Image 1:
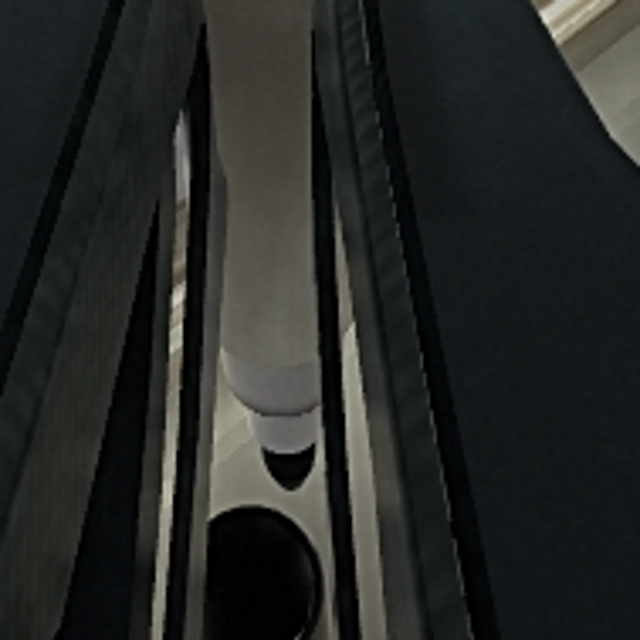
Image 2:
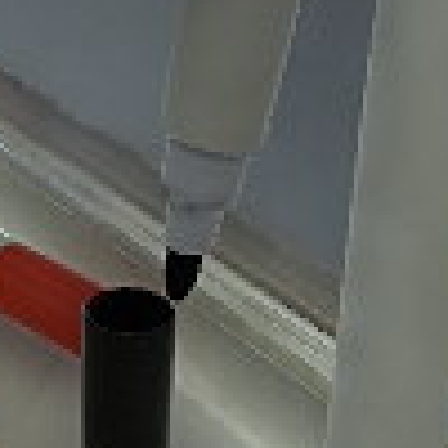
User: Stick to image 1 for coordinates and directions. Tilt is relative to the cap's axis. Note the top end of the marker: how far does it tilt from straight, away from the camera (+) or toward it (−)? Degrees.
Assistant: 10°

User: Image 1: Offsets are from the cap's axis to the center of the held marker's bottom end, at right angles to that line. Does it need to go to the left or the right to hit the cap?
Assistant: left

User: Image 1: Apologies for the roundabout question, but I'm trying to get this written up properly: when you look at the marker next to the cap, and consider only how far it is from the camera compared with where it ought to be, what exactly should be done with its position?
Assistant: Move it closer to the camera
